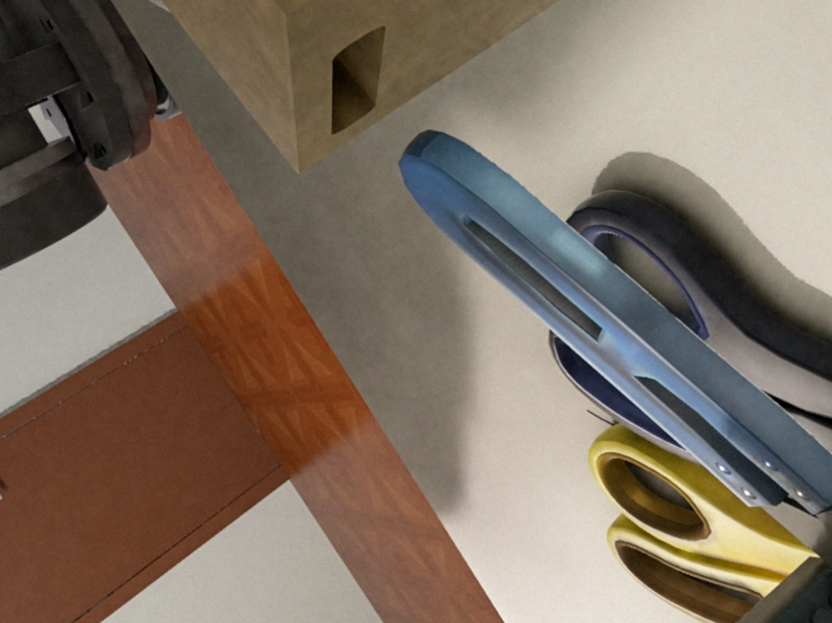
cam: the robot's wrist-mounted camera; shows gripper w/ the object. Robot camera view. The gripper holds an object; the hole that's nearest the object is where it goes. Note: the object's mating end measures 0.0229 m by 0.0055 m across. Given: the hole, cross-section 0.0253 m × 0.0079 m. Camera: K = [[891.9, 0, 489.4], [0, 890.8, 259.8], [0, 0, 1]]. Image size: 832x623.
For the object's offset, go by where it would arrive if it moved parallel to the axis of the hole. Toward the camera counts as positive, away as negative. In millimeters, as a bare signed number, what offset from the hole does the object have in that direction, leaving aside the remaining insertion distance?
-4.1

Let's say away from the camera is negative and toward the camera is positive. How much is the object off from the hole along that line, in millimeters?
-4.1 mm

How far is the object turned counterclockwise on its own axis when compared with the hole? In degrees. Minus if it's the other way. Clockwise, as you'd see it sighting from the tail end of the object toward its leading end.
1

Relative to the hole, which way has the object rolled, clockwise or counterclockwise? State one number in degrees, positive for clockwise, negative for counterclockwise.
-1

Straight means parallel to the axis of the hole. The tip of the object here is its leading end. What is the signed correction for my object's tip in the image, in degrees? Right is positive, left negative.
10°

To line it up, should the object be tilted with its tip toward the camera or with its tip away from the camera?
Tilt it 2° with its tip away from the camera.
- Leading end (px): (407, 147)
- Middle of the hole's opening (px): (356, 85)
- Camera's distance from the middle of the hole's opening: 12.0 cm
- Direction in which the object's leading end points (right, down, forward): [-0.75, -0.66, 0.05]
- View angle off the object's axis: 78°
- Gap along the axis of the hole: 9.7 mm
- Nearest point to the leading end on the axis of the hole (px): (401, 141)
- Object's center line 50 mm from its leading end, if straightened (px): (644, 443)
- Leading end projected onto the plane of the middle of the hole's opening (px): (363, 92)
